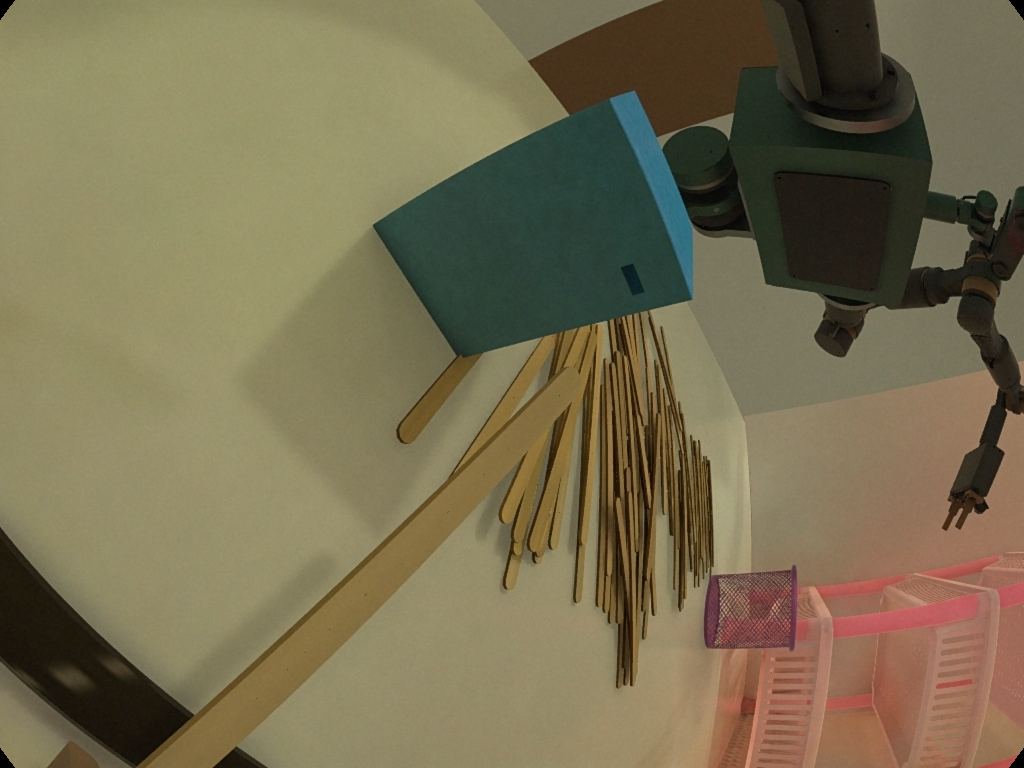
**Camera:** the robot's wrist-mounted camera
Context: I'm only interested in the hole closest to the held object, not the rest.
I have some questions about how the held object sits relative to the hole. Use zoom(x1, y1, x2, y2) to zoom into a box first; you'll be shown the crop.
zoom(410, 200, 770, 560)
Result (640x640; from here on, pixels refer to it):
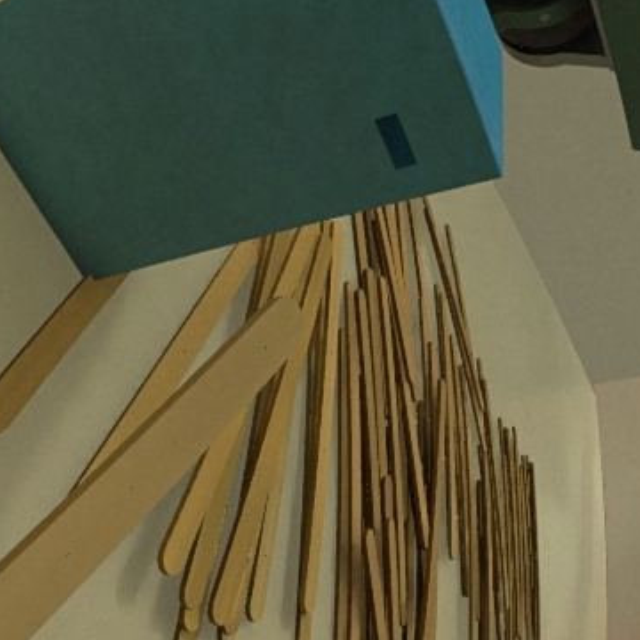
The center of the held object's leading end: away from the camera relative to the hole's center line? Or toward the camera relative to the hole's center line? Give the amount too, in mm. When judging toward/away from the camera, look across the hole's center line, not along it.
8 mm away
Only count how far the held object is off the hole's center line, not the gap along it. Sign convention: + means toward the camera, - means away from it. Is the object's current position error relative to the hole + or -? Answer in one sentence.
The error is -.
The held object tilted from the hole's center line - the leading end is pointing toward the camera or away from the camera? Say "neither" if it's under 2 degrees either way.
away
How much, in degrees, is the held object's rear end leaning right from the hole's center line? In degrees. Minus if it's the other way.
-14
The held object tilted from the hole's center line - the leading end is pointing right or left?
right
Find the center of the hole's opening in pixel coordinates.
(396, 141)
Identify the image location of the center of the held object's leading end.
(295, 310)
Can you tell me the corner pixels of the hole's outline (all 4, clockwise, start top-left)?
(374, 119), (396, 112), (417, 164), (395, 169)
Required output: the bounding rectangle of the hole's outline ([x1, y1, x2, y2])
[374, 112, 417, 169]
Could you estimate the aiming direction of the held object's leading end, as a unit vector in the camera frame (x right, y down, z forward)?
[0.56, -0.50, 0.66]
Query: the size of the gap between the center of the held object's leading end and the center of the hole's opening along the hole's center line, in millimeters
28
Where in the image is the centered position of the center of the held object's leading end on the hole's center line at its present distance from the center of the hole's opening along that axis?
(360, 268)
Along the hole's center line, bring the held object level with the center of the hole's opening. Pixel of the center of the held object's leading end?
(344, 180)
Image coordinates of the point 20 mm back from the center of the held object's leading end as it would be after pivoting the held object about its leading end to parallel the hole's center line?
(238, 453)
